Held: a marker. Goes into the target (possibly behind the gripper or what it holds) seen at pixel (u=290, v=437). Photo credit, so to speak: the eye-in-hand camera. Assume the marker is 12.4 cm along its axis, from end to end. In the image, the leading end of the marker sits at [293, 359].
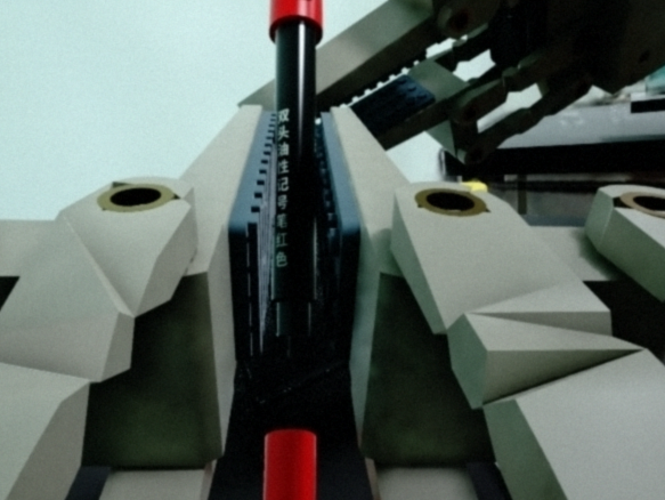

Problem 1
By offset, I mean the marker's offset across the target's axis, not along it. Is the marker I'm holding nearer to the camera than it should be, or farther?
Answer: It's nearer than it should be.
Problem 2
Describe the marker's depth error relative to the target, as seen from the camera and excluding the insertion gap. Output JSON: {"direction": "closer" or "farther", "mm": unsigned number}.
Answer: {"direction": "closer", "mm": 6.0}
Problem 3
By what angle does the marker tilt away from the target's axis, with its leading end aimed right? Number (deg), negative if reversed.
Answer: 1
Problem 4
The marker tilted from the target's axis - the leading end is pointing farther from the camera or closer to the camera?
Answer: Farther
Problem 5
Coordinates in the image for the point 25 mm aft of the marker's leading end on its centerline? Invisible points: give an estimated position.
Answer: [294, 237]
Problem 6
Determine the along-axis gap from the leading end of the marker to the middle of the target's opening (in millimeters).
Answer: 12.9
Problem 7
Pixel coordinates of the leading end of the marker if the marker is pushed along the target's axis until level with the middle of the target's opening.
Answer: [291, 427]
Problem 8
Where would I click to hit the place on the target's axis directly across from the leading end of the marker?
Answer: [291, 372]
